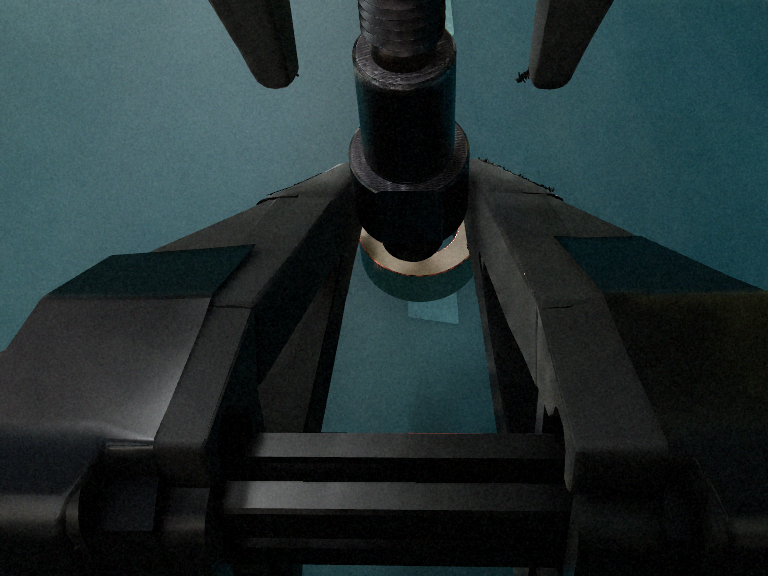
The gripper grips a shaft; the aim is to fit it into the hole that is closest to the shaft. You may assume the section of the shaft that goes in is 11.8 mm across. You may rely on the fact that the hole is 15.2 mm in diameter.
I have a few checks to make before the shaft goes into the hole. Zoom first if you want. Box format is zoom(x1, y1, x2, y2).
zoom(250, 120, 530, 400)
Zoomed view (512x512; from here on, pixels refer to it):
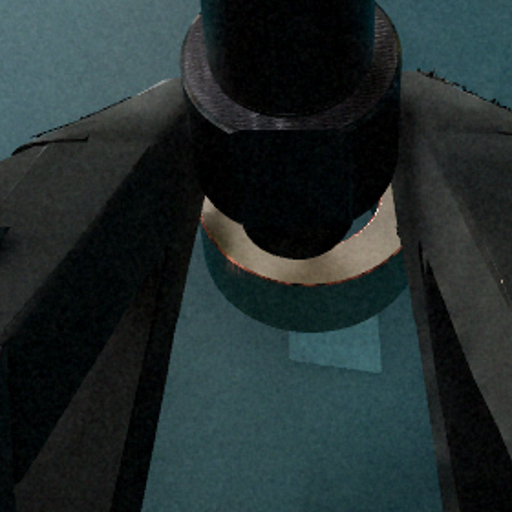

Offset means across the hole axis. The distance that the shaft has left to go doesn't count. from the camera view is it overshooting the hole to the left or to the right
to the left

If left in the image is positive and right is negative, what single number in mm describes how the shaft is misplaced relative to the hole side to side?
+2 mm

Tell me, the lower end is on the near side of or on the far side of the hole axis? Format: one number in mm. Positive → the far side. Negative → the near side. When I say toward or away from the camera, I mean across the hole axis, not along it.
-7

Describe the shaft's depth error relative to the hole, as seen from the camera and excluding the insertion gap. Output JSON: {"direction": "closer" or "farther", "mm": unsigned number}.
{"direction": "closer", "mm": 7}
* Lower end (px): (296, 218)
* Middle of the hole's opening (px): (310, 188)
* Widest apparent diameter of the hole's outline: 140 px
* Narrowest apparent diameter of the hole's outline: 116 px
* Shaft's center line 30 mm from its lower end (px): (286, 27)
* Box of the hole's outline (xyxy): [239, 131, 379, 247]
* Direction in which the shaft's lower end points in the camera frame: [0.05, 0.51, 0.86]
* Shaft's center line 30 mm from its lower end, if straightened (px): (287, 29)
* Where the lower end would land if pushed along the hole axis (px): (297, 245)
